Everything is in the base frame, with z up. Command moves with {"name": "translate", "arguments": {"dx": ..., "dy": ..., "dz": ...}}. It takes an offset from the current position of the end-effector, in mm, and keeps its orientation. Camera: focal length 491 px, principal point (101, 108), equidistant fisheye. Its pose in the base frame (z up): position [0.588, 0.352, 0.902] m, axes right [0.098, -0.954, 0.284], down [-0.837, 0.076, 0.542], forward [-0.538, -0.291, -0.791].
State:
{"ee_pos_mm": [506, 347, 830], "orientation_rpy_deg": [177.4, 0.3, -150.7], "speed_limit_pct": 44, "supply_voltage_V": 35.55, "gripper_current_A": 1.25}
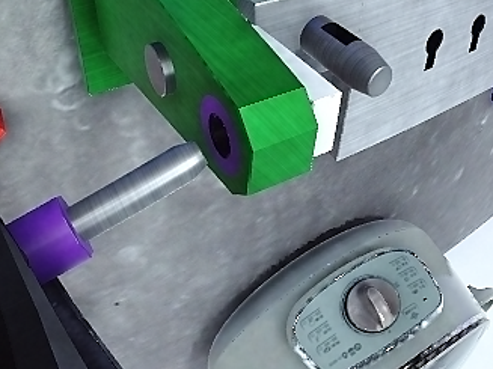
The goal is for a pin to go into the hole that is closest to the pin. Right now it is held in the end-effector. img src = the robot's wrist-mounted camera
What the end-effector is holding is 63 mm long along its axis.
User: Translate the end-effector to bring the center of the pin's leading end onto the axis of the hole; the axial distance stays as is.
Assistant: {"name": "translate", "arguments": {"dx": -1, "dy": 0, "dz": -4}}
